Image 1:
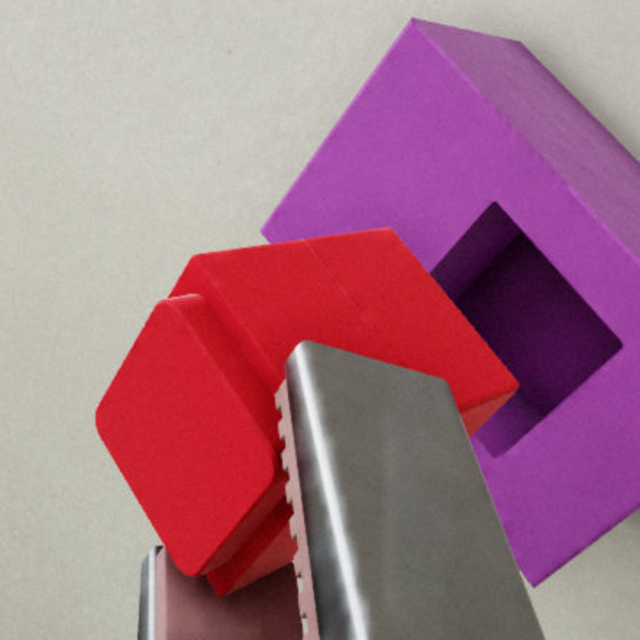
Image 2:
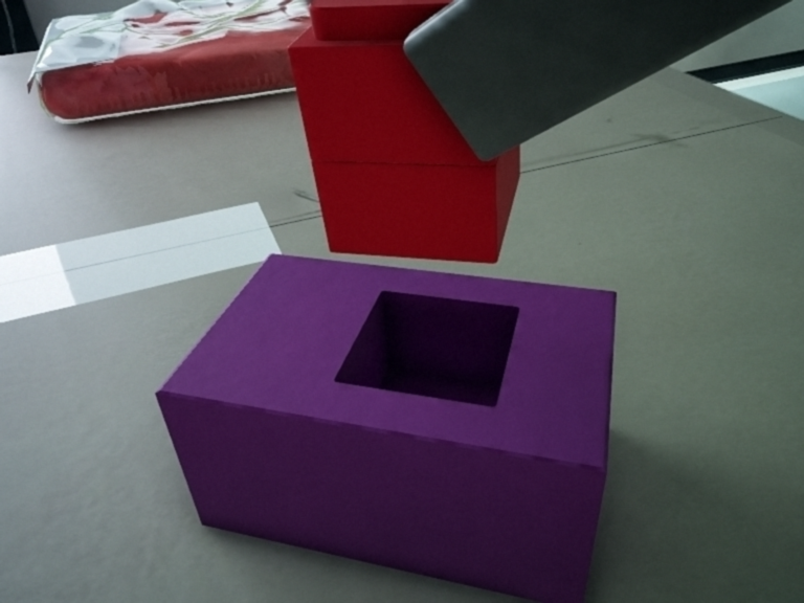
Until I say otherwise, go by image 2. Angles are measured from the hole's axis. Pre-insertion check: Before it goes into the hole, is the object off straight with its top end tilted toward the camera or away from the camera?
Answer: Its top end is tilted 3° toward the camera.
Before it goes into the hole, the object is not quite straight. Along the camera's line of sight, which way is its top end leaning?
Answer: Toward the camera
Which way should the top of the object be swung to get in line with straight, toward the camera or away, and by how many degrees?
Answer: Away from the camera, 3°
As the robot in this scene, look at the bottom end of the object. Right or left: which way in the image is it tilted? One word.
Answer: right
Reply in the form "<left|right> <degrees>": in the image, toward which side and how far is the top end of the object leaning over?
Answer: left 3
